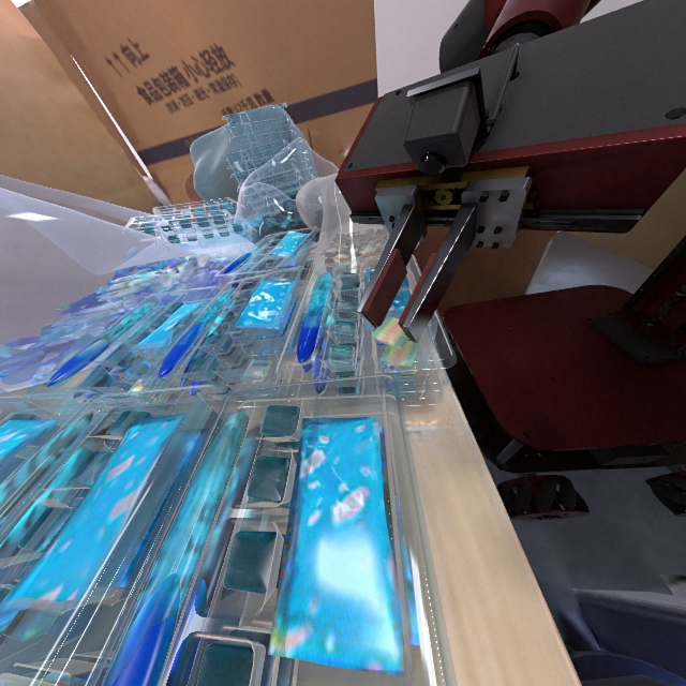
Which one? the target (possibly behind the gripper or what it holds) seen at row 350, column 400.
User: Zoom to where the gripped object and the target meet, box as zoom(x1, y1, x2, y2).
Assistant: zoom(340, 290, 450, 400)
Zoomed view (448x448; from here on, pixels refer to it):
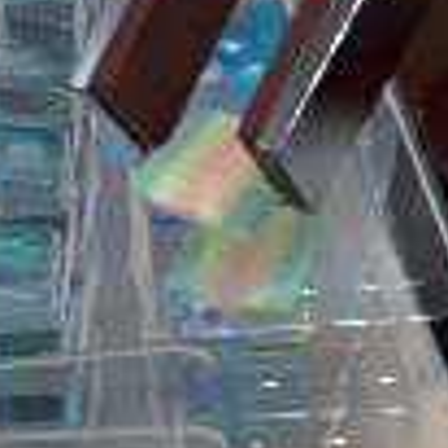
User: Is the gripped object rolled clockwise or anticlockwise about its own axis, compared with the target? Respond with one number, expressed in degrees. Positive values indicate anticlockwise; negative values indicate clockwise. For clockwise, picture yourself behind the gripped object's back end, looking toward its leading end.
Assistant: -13.9
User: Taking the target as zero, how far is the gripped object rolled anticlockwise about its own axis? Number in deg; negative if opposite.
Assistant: -13.9
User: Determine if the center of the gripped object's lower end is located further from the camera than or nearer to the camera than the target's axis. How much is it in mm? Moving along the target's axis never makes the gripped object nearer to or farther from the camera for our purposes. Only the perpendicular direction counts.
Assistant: 0.0 mm
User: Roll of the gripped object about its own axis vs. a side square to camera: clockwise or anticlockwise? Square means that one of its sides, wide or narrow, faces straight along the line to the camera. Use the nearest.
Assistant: Clockwise
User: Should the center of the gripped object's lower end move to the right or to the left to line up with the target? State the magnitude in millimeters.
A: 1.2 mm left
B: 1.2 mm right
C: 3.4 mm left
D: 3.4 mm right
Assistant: D
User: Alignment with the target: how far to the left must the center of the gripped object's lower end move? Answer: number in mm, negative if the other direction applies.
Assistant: -3.4
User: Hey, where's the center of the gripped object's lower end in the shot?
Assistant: [221, 175]
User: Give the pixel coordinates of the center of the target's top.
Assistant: [244, 245]
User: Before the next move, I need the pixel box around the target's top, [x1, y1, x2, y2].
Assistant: [162, 190, 323, 309]
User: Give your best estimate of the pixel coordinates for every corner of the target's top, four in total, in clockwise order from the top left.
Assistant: [201, 190], [323, 211], [293, 309], [162, 280]
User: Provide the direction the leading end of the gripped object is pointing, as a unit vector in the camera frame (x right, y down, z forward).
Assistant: [0.20, 0.70, 0.69]
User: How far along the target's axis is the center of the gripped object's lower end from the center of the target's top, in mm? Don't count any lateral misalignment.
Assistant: 16.0 mm
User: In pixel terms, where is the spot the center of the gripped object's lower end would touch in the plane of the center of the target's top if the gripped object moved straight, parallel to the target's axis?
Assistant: [223, 245]
